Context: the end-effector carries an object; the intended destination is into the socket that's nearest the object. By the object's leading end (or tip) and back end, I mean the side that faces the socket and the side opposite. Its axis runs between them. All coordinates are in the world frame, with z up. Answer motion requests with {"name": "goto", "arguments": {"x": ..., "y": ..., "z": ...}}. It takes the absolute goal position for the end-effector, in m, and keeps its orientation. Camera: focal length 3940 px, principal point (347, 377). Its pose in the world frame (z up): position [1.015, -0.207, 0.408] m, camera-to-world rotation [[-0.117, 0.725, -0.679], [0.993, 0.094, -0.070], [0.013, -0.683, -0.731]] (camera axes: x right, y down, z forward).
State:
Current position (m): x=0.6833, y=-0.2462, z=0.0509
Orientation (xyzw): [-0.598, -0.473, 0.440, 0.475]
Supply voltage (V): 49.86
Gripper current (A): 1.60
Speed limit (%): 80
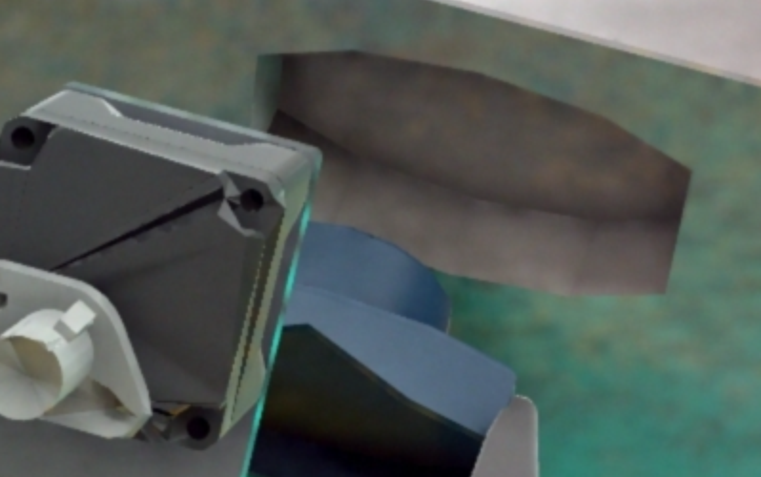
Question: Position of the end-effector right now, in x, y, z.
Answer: x=0.6833, y=-0.2462, z=0.0509
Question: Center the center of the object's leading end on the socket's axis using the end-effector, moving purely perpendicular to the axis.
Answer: {"name": "goto", "arguments": {"x": 0.6854, "y": -0.2337, "z": 0.0650}}
